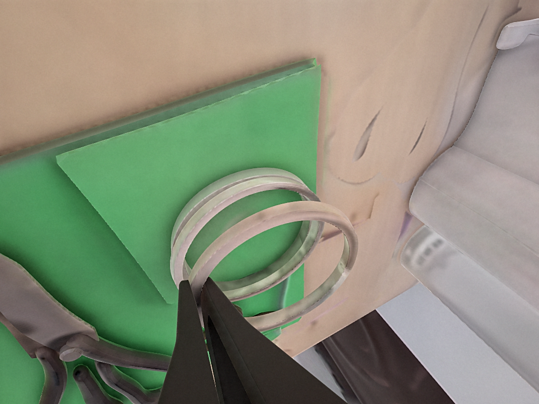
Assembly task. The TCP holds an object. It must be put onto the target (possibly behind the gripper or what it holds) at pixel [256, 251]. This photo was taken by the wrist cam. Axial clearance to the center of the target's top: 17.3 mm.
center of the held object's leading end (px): [277, 271]
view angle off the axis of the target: 52°
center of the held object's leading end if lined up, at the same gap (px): [271, 275]
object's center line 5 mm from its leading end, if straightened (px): [282, 279]
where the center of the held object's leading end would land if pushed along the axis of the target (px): [262, 248]
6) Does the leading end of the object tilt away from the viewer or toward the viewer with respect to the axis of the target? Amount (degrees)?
0°
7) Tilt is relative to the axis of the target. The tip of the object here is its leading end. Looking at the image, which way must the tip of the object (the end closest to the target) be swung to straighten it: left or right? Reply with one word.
left
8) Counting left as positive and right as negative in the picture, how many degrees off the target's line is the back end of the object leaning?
5°
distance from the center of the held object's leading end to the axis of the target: 3 mm
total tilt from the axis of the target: 5°
